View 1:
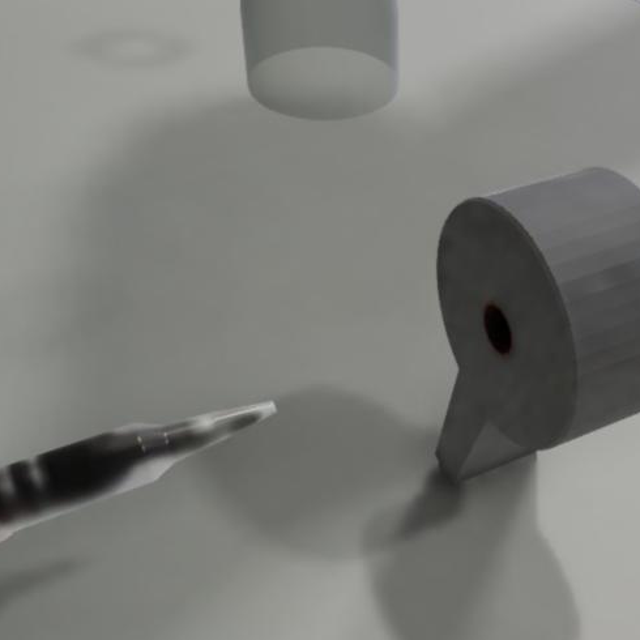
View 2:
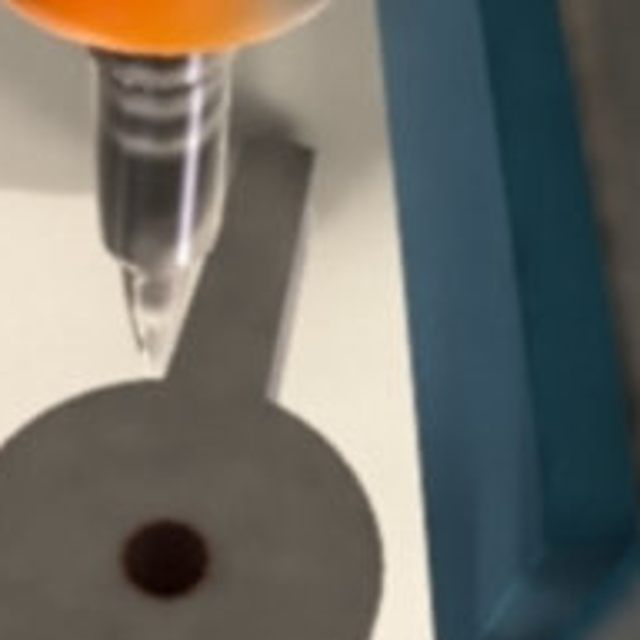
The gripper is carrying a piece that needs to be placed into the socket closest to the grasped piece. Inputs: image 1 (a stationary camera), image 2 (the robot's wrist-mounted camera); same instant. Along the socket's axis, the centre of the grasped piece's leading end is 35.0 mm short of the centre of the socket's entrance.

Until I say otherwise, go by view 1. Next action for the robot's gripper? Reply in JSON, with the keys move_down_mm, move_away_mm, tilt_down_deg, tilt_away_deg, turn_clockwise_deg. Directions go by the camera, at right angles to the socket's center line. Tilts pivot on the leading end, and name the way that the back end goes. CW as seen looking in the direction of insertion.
{"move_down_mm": -0.2, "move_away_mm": 0.3, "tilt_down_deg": 0, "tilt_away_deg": -3, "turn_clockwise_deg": 0}
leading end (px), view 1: (274, 406)
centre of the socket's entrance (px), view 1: (497, 329)
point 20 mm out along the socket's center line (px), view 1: (375, 370)
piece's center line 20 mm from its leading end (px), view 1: (123, 459)
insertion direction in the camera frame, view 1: [0.87, -0.33, 0.36]
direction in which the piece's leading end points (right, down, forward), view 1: [0.89, -0.34, 0.30]
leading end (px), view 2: (154, 366)
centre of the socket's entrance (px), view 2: (166, 559)
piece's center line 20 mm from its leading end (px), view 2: (158, 196)
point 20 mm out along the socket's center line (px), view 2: (162, 459)
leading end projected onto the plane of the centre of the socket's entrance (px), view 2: (161, 560)
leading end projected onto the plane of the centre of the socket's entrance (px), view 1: (498, 330)
